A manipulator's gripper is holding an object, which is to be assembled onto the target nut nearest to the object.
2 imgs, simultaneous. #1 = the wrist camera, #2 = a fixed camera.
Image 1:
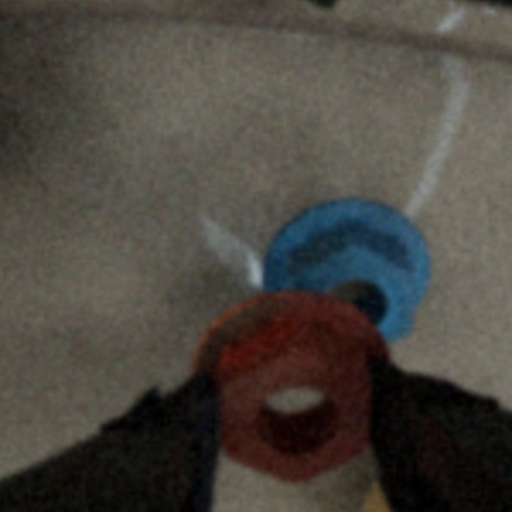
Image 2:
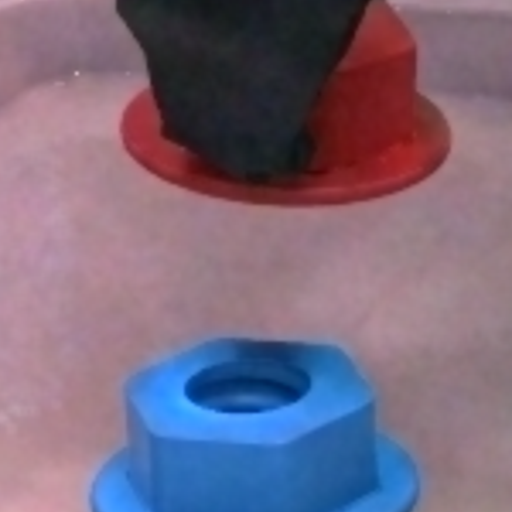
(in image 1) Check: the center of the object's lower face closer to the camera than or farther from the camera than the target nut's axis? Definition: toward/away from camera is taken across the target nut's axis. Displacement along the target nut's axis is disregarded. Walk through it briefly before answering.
Image 1: leading end at [291, 376], target nut at [353, 308]
Image 2: leading end at [285, 142], target nut at [247, 385]
Let g be the gap along the axis, d the offset away from image 1's camera, and s the offset to the right in image 1
s ≈ -12.9 mm
In image 1 it looks 9.3 mm out along the axis: 0.58 g + 0.81 d + 0.05 s = 9.3
In image 2 it looks 24.9 mm out along the axis: 0.91 g + 0.07 d - 0.42 s = 24.9
Solving: g = 21.7 mm, d = -3.2 mm
Answer: closer
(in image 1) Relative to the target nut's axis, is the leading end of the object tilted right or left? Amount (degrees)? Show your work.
Leading end at [291, 376]
10 mm back along its center line: [295, 410]
If it were straight, that would be at [295, 415]
The difference has a component of 0.8 px right
At about 6.16 px/mm, that's 0.8 / 6.16 = 0.1 mm
Its tail end leans asin(0.1 / 10) = 1° that way, so its leading end points left
Answer: left, 1°
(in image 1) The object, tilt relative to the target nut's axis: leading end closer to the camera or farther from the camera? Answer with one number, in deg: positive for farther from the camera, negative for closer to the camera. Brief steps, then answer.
Leading end at [291, 376]
10 mm back along its center line: [295, 410]
If it were straight, that would be at [295, 415]
The difference has a component of 4.5 px closer to the camera
At about 4.62 px/mm, that's 4.5 / 4.62 = 1.0 mm
Its tail end leans asin(1.0 / 10) = 6° that way, so its leading end points farther from the camera
Answer: 6
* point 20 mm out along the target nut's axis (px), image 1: [366, 373]
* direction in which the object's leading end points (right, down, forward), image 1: [0.02, -0.55, 0.83]
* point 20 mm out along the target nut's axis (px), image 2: [236, 207]
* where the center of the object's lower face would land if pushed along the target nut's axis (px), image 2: [296, 333]
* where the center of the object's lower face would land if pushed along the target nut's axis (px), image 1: [285, 304]
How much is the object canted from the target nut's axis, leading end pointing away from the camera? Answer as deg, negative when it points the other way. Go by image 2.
2
